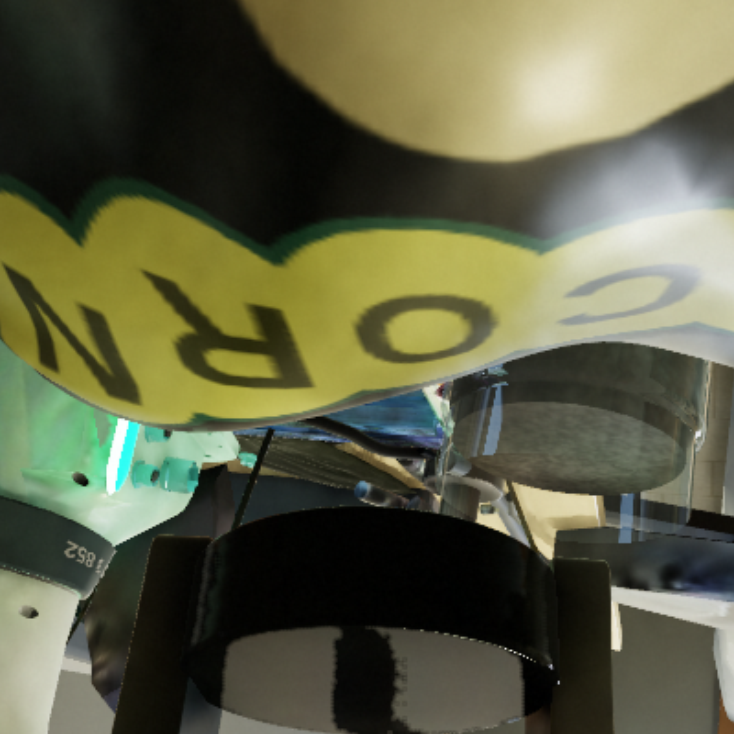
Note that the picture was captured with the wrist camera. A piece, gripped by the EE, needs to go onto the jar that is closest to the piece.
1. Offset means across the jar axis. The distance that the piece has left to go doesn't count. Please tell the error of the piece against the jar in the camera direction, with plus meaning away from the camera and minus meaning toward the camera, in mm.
-21.7 mm
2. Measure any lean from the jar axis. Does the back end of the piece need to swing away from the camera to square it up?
Yes
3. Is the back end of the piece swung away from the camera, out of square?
No
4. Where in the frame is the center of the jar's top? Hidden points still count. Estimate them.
x=566, y=453
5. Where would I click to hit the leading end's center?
x=376, y=589
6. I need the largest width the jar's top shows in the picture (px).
236
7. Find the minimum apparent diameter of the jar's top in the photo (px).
90
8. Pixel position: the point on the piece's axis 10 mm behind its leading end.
x=372, y=666
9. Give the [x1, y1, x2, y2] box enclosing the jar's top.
[451, 401, 686, 495]
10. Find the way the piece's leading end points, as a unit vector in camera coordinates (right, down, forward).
[0.02, -0.87, 0.50]
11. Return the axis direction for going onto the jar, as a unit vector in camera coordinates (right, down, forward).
[0.17, -0.93, 0.33]
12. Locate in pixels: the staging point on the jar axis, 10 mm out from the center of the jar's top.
x=558, y=513
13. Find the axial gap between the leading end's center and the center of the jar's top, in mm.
31.2
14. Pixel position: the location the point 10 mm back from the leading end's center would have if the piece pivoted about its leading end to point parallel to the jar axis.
x=360, y=668
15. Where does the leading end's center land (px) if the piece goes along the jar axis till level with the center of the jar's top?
x=420, y=369
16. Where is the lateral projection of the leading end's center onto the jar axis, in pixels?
x=539, y=648
